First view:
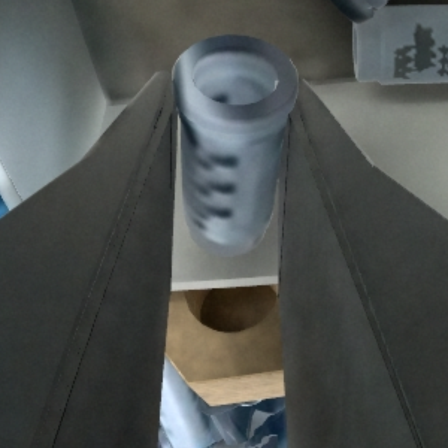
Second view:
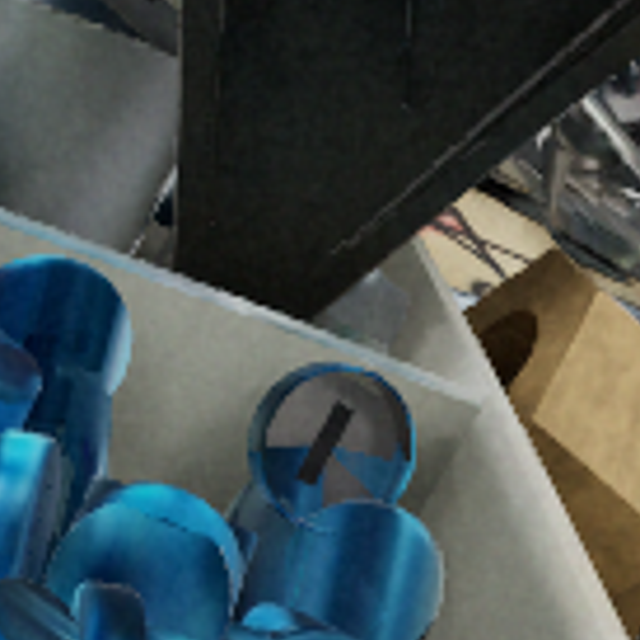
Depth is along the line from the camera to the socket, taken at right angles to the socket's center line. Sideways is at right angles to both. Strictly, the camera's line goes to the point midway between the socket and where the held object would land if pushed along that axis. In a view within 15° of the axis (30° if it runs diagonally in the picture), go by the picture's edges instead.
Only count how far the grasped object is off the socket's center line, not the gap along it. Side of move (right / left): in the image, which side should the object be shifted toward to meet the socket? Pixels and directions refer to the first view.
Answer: Left

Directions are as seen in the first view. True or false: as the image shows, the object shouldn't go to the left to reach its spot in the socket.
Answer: False

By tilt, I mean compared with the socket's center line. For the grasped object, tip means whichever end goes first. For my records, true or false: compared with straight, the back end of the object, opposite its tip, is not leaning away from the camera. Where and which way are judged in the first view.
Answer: False

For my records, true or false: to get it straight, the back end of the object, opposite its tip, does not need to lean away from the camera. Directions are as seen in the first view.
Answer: True

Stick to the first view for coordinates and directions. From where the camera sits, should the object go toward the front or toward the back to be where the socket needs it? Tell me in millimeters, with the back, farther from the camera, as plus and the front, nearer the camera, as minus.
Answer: -5.4 mm

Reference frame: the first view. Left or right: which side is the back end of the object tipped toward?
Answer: Right

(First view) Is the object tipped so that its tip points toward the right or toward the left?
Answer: Its tip points toward the left.

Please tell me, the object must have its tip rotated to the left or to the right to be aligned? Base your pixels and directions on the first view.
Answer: To the right.
